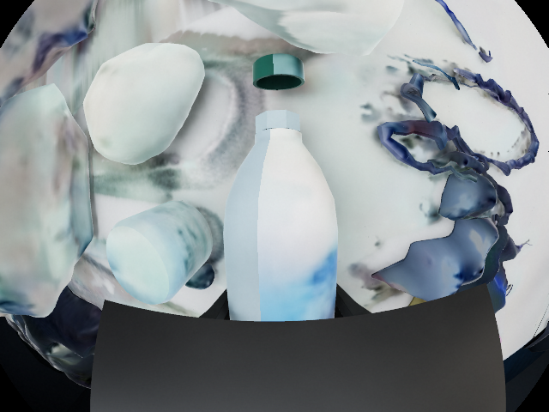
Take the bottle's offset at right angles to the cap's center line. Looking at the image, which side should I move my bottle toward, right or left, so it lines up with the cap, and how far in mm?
Right, 1.7 mm
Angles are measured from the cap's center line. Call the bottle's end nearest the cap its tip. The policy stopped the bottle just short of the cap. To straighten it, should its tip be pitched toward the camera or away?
Its tip should be pitched toward the camera.
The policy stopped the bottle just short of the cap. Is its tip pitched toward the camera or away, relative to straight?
Its tip is pitched away from the camera.
